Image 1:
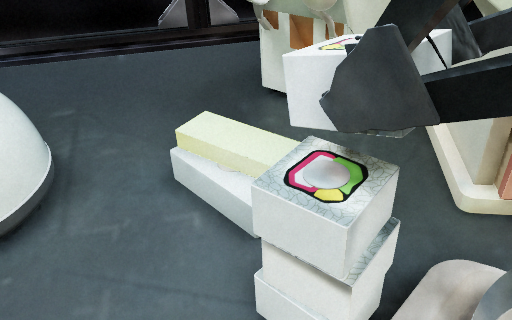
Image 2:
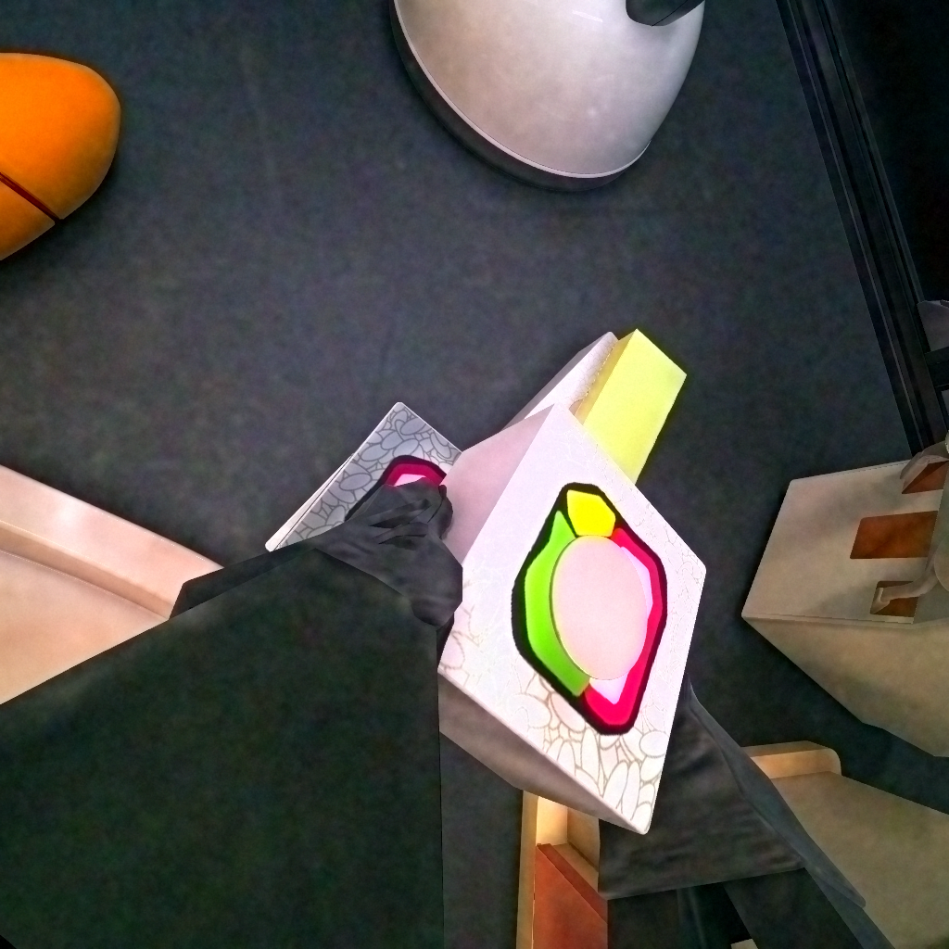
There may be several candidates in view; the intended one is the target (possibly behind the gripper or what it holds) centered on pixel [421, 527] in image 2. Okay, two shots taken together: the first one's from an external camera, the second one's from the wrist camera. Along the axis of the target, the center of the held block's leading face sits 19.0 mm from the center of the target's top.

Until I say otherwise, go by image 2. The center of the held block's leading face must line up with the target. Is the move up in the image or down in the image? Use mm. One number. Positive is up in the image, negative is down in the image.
13.5

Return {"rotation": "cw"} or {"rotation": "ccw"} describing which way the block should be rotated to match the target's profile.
{"rotation": "ccw"}

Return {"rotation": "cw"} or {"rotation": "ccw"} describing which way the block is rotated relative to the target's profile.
{"rotation": "cw"}

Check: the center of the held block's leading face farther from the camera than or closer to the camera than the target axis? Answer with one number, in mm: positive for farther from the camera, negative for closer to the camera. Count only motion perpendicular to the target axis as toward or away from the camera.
5.9

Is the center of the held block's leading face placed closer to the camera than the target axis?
No

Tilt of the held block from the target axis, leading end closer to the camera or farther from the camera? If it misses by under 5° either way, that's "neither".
Closer

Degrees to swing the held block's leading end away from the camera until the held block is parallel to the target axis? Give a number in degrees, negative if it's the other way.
13.4

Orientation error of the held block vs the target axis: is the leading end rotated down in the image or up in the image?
Down

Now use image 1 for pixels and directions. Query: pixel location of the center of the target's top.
[326, 173]

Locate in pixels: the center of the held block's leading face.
[370, 115]

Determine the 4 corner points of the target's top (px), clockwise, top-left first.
[248, 182], [310, 133], [401, 164], [348, 227]

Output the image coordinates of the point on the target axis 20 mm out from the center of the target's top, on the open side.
[329, 122]

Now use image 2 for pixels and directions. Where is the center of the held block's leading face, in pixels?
[486, 607]

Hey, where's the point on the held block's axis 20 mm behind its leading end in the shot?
[579, 599]

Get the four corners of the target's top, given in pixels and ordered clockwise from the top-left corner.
[399, 397], [537, 511], [443, 666], [275, 548]

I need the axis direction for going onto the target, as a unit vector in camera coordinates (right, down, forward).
[-0.38, 0.16, 0.91]

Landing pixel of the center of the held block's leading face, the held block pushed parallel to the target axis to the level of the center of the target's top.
[447, 598]

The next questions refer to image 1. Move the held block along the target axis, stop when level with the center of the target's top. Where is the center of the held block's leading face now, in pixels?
[364, 163]
